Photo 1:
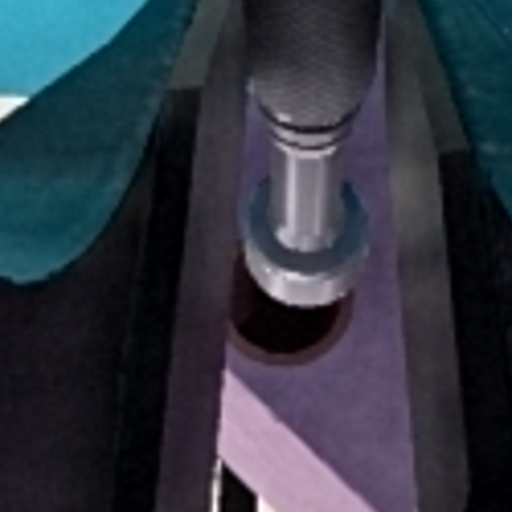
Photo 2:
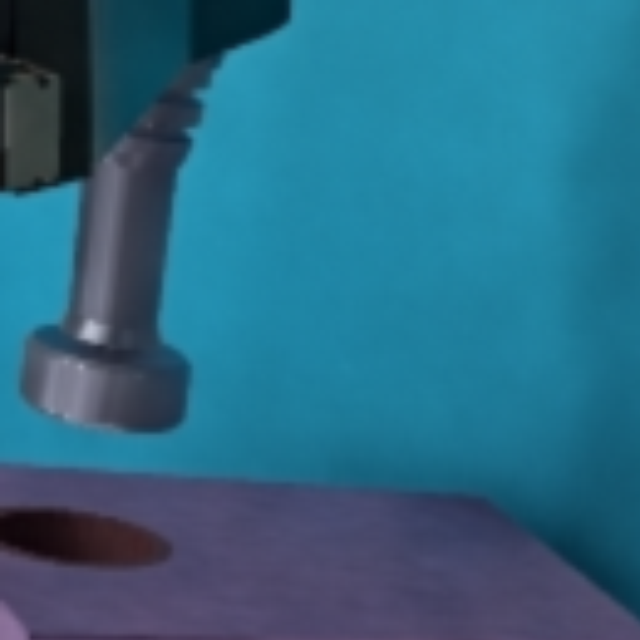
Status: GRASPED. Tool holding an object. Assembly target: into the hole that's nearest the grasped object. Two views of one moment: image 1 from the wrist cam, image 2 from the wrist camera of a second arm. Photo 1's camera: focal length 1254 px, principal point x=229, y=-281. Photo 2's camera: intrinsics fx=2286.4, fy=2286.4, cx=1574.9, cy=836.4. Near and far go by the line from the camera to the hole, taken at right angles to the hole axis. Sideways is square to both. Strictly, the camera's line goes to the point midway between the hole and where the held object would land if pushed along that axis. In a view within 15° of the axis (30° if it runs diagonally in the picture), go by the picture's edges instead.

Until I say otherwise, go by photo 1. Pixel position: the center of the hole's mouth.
x=282, y=293

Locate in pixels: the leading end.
x=305, y=249

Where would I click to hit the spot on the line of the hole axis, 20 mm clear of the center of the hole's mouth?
x=282, y=226

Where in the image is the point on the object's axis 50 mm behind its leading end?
x=309, y=33

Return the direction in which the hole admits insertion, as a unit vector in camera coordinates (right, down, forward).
[0.03, 0.77, 0.64]

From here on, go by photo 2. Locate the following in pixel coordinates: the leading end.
x=102, y=411

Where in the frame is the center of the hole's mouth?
x=71, y=537

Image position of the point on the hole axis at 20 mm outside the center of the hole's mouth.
x=88, y=384

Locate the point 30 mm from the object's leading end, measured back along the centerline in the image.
x=130, y=169

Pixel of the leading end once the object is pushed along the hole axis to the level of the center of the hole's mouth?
x=87, y=548

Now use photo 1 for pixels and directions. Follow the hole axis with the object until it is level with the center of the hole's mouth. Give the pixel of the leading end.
x=304, y=308

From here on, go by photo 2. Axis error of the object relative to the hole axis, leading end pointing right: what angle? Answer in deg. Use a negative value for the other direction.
0

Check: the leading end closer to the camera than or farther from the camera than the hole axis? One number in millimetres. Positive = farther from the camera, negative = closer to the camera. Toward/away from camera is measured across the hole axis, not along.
-3.5

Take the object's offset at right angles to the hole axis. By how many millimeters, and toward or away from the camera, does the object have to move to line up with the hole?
3.5 mm away from the camera.

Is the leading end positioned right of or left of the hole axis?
right

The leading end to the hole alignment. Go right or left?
left
